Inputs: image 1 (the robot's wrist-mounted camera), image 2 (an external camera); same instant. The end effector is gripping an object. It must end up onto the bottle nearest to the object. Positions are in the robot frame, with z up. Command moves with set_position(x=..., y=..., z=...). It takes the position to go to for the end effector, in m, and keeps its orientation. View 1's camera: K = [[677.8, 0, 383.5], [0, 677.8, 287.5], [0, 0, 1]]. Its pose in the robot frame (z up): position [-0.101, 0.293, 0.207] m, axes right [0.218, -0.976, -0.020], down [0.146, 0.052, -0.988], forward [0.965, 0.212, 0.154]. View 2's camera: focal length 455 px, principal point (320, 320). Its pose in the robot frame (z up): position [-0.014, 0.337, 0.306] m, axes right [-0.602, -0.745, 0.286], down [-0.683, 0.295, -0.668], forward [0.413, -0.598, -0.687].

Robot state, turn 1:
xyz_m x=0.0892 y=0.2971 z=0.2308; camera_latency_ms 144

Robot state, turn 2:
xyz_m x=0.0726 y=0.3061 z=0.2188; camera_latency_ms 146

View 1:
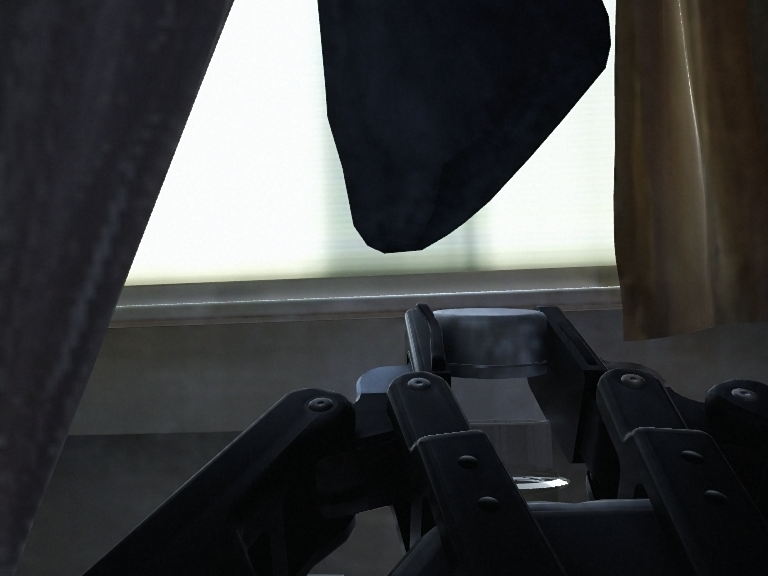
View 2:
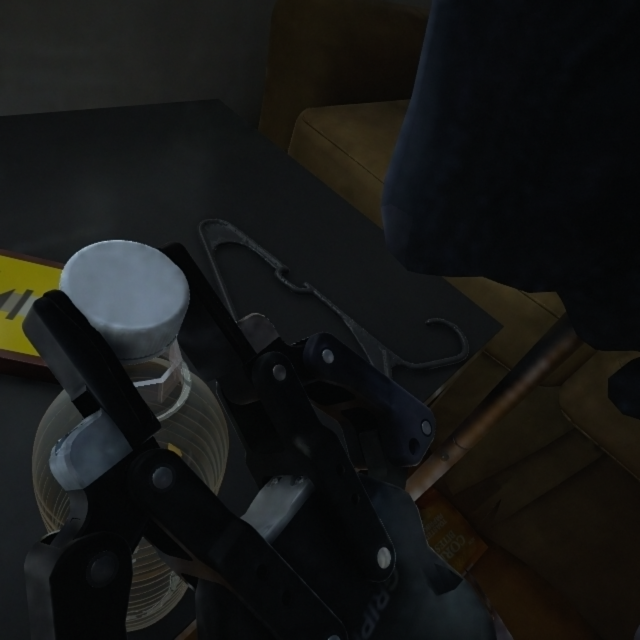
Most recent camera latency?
146 ms
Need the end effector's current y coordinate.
0.3061 m
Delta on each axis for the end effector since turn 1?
x=-0.0166 y=0.0090 z=-0.0120
